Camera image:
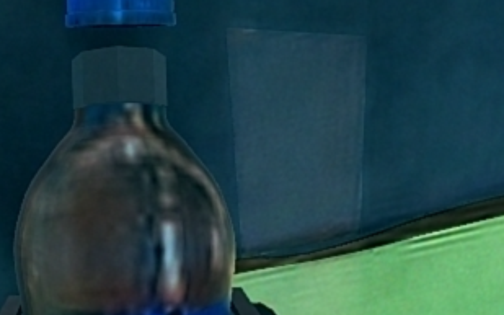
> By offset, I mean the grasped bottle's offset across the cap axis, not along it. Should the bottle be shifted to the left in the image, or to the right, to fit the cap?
It should be shifted to the right.
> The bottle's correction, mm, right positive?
0.7 mm
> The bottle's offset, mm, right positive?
-0.7 mm
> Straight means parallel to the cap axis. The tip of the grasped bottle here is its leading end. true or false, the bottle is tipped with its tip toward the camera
false
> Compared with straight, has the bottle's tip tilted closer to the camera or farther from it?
Farther from the camera.
